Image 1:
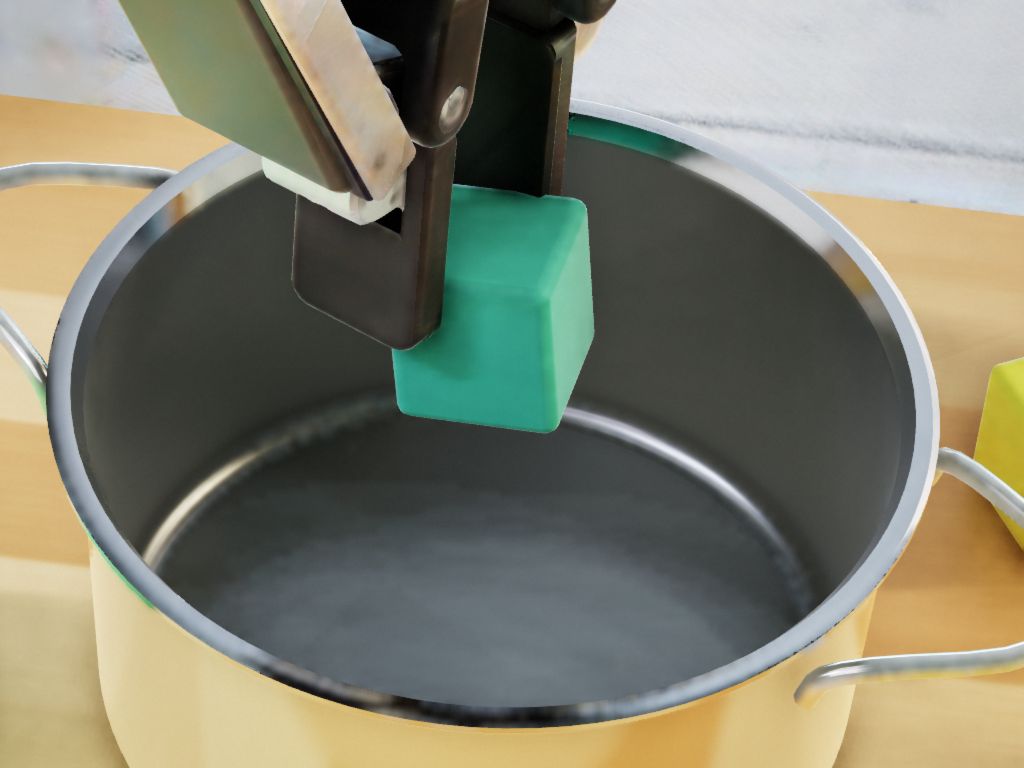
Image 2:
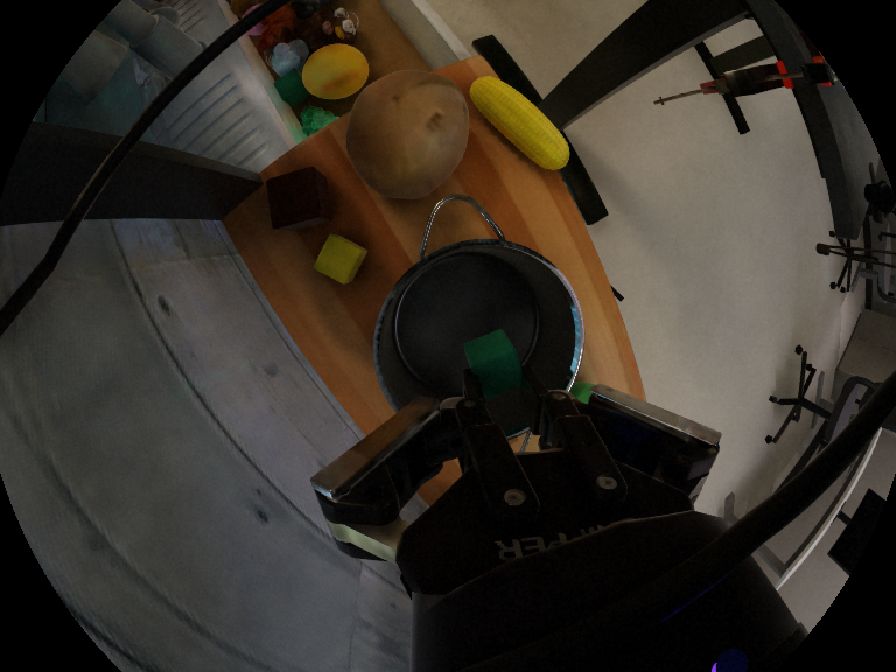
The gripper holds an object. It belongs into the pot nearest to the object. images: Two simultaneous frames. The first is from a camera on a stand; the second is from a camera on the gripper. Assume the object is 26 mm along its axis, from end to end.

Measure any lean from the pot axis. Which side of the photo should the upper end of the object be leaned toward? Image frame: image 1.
The right.
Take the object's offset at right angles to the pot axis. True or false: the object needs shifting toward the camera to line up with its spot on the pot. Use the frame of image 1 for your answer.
False
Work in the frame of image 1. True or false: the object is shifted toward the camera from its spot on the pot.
True
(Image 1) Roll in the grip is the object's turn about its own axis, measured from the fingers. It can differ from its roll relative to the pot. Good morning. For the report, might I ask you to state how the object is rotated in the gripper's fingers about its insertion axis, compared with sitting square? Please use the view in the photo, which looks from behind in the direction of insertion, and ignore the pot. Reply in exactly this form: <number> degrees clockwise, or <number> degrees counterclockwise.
19 degrees counterclockwise
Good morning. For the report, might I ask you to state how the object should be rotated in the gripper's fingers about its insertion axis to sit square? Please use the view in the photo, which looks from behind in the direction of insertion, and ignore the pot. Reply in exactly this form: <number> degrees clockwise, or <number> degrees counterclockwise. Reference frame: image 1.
19 degrees clockwise
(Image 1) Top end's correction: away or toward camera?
toward
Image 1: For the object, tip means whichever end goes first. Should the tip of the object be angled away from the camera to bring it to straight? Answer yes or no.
yes
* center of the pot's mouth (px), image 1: (495, 381)
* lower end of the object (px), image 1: (497, 377)
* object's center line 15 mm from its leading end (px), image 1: (490, 296)
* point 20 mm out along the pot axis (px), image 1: (501, 281)
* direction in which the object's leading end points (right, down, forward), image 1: [0.06, 0.77, 0.64]
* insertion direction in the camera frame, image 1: [-0.05, 0.70, 0.71]
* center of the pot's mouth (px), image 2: (486, 353)
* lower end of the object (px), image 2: (488, 352)
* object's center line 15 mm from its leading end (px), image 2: (494, 365)
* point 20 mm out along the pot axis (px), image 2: (495, 365)
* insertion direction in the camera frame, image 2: [-0.11, -0.26, 0.96]
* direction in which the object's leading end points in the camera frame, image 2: [-0.11, -0.40, 0.91]
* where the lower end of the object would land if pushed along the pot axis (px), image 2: (487, 351)
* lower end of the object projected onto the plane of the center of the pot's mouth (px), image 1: (496, 386)
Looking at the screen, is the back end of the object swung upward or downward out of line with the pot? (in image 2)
downward
